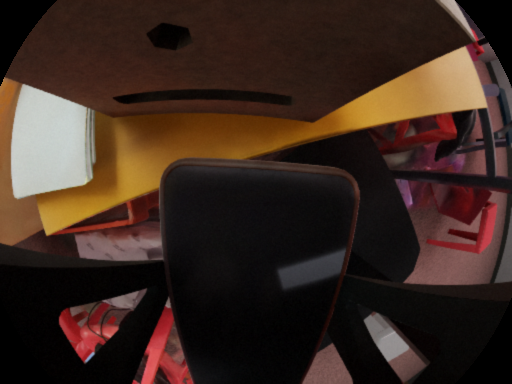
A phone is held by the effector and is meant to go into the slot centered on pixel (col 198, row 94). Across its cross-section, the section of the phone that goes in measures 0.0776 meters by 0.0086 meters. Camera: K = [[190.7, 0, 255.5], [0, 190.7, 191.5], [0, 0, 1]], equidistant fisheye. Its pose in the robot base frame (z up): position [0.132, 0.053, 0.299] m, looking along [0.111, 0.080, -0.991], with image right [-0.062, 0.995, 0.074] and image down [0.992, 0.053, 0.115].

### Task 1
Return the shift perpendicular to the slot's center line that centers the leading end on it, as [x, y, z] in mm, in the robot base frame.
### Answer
[0.0, -27.2, -5.5]
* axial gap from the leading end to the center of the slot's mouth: 26.1 mm

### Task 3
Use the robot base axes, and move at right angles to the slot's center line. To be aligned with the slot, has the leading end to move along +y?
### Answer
no

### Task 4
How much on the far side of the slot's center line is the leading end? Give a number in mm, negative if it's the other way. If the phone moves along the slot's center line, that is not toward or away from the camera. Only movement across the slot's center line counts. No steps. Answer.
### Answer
-7.8

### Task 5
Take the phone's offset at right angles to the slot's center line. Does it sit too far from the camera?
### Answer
No.
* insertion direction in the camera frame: [0.06, -0.99, -0.11]
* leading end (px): (263, 160)

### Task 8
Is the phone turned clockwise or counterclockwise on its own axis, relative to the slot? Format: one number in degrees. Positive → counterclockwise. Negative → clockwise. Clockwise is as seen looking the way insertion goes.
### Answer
6

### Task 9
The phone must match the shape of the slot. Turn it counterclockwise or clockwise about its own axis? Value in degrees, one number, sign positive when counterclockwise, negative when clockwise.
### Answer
-6

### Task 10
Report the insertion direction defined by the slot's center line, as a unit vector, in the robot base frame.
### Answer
[-1.00, 0.00, 0.00]

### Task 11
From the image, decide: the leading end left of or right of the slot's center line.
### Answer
right

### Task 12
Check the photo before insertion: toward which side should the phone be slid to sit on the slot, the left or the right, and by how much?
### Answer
The left, 26.6 mm

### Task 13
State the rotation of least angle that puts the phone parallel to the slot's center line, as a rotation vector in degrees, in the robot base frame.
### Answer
[0, -1, 0]
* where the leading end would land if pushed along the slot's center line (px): (267, 92)
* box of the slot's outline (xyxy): [114, 89, 296, 105]
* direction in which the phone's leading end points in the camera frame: [0.07, -0.99, -0.12]
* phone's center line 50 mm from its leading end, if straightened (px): (254, 284)
